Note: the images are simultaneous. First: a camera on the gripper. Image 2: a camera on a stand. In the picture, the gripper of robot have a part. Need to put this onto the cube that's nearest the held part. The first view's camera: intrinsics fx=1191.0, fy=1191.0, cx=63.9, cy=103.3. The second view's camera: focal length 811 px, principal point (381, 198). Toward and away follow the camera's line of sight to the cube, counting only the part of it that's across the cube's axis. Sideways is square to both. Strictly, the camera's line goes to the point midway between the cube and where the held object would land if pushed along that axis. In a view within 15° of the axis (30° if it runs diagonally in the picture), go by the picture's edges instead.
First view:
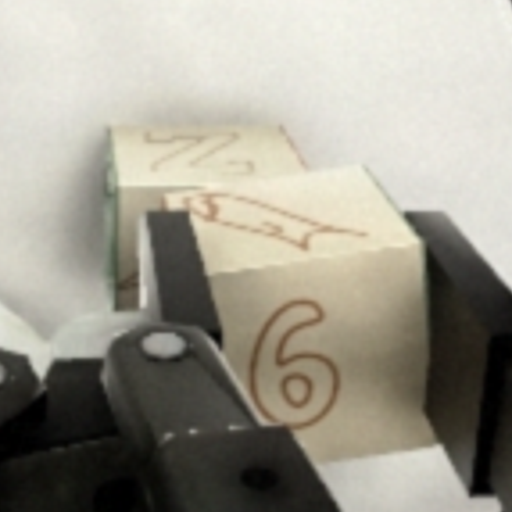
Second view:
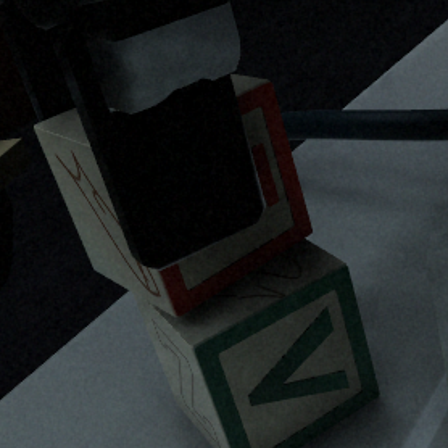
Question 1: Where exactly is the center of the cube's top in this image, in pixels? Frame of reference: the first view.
(213, 274)

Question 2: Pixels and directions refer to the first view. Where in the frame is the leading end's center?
(272, 268)

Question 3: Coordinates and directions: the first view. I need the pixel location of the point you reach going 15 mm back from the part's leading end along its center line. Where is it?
(291, 313)

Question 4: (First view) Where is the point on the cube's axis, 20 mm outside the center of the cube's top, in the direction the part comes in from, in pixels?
(231, 336)

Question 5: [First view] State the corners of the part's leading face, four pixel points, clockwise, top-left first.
(160, 193), (364, 162), (380, 340), (185, 369)

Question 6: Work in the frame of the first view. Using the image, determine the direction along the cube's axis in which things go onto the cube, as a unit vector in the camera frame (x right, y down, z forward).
[-0.01, -0.29, 0.96]

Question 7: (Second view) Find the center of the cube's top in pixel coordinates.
(233, 271)

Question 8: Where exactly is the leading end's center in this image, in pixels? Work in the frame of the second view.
(202, 252)

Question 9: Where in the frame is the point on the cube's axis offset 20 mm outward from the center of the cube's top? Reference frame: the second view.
(200, 171)

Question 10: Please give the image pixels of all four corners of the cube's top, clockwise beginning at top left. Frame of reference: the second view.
(125, 279), (265, 212), (349, 263), (191, 348)

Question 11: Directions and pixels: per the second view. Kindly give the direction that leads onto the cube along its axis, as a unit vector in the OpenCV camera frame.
[0.19, 0.87, 0.45]

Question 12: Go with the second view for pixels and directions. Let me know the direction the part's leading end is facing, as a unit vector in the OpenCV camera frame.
[0.20, 0.87, 0.44]

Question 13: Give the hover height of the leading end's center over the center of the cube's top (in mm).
2

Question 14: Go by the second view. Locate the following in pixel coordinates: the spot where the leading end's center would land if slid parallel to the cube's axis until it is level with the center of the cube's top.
(204, 259)

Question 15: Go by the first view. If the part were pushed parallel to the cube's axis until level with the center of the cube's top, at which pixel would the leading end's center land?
(270, 264)

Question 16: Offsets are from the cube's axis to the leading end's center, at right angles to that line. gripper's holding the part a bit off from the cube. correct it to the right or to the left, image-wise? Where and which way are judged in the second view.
to the right

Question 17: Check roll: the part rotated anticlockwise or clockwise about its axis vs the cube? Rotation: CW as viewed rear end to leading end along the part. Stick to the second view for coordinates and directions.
Anticlockwise

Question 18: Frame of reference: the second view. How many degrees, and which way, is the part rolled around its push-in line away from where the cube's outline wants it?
9° counterclockwise.

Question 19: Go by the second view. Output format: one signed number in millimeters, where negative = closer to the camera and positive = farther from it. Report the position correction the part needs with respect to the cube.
-8

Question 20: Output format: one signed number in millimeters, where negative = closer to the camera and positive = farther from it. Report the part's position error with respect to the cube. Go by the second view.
8

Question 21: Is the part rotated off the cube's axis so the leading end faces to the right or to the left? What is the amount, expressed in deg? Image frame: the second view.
0 deg

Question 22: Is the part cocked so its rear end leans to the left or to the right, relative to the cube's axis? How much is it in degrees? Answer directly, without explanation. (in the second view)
0 deg

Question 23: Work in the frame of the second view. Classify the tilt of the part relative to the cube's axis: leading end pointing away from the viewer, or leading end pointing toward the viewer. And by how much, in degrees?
0 deg
